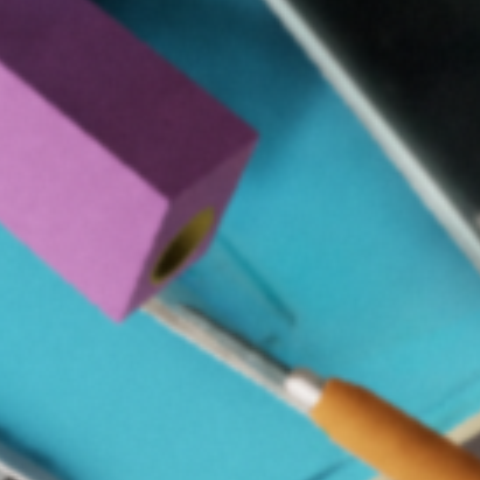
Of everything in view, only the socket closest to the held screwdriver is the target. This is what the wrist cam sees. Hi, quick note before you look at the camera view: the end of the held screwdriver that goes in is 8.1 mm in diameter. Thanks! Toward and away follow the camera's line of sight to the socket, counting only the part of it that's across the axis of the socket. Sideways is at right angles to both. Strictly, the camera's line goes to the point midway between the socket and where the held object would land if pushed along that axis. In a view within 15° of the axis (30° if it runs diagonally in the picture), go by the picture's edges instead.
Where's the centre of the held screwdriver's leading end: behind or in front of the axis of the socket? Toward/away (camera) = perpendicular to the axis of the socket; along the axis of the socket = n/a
in front
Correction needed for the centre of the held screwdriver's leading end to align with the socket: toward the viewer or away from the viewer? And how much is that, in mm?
away, 7.4 mm
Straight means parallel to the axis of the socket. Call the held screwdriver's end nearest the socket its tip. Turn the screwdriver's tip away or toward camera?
away
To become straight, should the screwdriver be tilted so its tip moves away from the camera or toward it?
It should be tilted so its tip moves away from the camera.
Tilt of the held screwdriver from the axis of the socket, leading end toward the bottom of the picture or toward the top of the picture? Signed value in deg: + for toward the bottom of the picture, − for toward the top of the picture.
7
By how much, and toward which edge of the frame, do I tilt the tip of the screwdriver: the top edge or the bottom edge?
7° toward the top edge
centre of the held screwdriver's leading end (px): [176, 303]
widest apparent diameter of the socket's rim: 83 px
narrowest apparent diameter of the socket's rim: 21 px
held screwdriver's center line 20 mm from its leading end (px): [290, 376]
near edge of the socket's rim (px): [175, 239]
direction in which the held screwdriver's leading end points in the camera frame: [-0.85, -0.52, 0.07]
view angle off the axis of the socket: 75°
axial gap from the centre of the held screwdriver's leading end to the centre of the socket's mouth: 6.9 mm
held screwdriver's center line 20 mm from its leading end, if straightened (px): [279, 390]
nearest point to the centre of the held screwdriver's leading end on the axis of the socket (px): [215, 273]
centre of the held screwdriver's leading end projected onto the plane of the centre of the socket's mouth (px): [142, 274]
